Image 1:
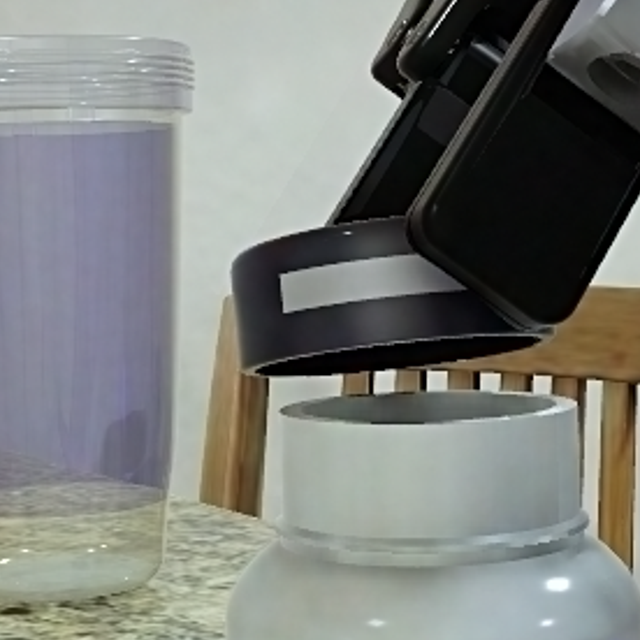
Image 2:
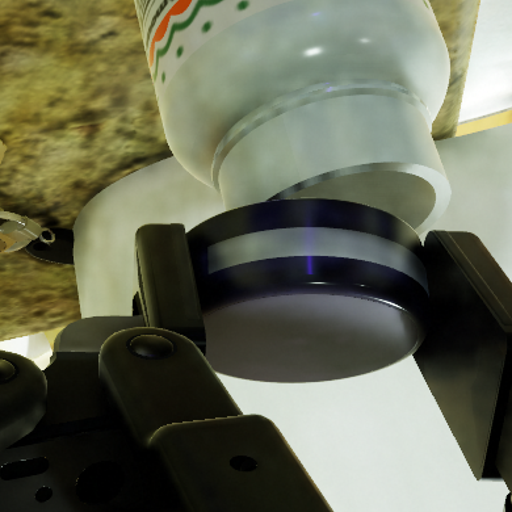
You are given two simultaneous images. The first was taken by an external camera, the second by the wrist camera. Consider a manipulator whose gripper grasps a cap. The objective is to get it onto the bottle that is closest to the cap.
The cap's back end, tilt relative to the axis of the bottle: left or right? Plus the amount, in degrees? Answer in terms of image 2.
left, 10.5°
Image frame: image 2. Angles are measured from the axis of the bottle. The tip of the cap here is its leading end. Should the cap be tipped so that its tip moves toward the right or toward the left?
Its tip should move toward the left.
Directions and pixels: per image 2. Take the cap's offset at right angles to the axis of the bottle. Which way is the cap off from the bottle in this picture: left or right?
left
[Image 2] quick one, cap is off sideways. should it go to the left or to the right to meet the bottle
to the right
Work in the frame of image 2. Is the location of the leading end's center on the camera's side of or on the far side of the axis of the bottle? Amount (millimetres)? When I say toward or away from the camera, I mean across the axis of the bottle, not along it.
camera's side, 3 mm
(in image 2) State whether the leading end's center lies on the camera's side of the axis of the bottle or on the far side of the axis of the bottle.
camera's side
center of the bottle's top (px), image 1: [427, 405]
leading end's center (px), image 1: [398, 356]
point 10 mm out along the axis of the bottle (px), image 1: [425, 322]
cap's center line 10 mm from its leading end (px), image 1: [389, 278]
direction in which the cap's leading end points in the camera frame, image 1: [0.11, 0.98, -0.19]
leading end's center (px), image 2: [294, 257]
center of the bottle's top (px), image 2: [341, 222]
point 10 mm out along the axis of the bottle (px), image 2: [357, 276]
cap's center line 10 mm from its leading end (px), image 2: [297, 314]
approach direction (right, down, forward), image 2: [-0.15, -0.87, 0.47]
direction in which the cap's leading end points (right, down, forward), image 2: [0.04, -0.88, 0.46]
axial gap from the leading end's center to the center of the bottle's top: 5 mm
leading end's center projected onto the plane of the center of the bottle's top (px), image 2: [286, 229]
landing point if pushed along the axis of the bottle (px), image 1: [399, 398]
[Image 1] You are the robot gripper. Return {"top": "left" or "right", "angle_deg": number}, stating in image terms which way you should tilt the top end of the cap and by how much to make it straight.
{"top": "right", "angle_deg": 4.9}
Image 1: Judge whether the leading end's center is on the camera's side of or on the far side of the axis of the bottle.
far side
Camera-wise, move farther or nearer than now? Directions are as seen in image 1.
Nearer
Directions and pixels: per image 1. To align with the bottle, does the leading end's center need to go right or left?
right
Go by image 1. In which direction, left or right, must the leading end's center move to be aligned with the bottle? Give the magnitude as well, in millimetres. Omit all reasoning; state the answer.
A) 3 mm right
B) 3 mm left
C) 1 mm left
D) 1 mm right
A
